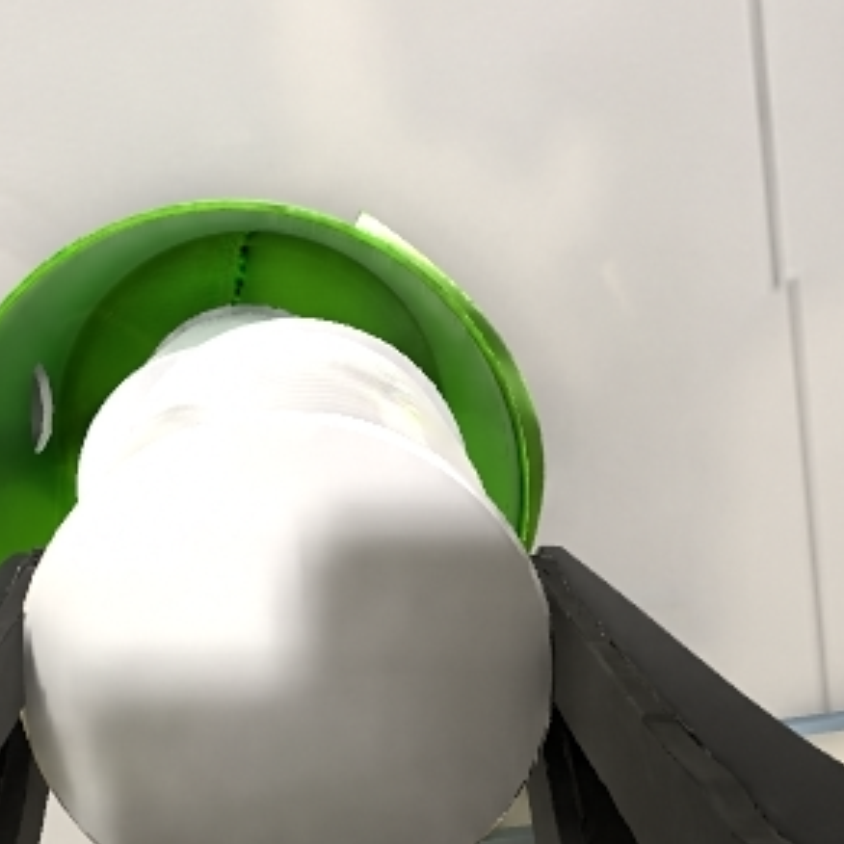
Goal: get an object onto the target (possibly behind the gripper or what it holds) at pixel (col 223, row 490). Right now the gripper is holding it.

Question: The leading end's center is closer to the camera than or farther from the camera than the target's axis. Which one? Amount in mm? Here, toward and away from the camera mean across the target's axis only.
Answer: Closer, 10.9 mm
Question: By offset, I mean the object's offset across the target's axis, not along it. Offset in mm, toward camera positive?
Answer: 10.9 mm
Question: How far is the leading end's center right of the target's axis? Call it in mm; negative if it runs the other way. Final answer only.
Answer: 10.5
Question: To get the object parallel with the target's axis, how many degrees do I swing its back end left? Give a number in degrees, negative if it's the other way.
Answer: 1
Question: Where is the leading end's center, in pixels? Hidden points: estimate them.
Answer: (294, 487)
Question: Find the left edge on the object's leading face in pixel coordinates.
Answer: (124, 452)
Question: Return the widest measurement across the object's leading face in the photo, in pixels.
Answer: 346 px
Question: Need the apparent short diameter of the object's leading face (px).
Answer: 330 px
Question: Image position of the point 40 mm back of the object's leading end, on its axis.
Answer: (287, 644)
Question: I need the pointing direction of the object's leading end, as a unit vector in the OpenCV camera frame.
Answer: [0.00, -0.13, 0.99]
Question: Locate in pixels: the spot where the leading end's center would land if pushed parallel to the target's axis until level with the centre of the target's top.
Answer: (298, 441)
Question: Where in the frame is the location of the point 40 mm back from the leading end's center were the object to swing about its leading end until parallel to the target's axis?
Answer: (280, 634)
